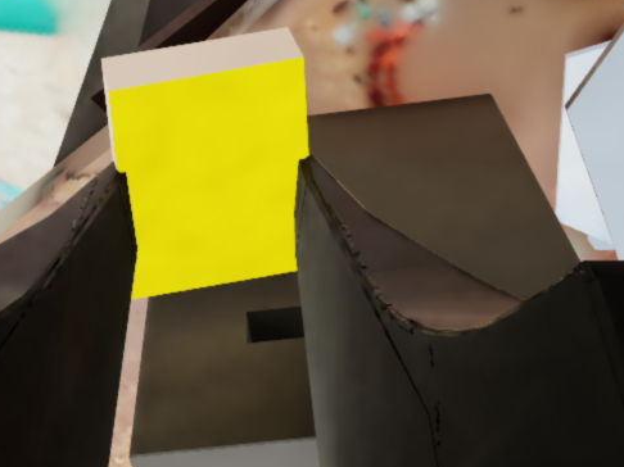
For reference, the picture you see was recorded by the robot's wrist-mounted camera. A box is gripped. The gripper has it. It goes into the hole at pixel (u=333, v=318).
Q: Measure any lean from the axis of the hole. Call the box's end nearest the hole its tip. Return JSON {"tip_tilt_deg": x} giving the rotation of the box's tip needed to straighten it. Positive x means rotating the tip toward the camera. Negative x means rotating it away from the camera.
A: {"tip_tilt_deg": 9}

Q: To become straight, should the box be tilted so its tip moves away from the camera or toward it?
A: It should be tilted so its tip moves toward the camera.

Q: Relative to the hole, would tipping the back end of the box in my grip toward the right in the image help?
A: No

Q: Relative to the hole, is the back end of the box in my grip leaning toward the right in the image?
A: Yes

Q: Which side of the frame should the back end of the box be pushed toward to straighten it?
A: Left

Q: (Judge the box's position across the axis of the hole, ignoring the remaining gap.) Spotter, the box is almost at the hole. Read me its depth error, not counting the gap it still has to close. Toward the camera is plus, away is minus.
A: +1.8 mm

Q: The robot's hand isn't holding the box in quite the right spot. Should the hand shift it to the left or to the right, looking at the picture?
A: It should shift it to the right.

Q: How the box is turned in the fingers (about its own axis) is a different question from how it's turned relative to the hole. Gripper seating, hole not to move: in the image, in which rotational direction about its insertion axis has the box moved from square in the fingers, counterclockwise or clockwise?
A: Counterclockwise

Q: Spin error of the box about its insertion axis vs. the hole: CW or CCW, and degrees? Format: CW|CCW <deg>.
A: CCW 13

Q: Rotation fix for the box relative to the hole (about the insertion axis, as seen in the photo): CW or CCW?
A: CW

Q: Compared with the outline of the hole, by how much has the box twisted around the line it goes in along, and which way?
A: Anticlockwise, 13°.
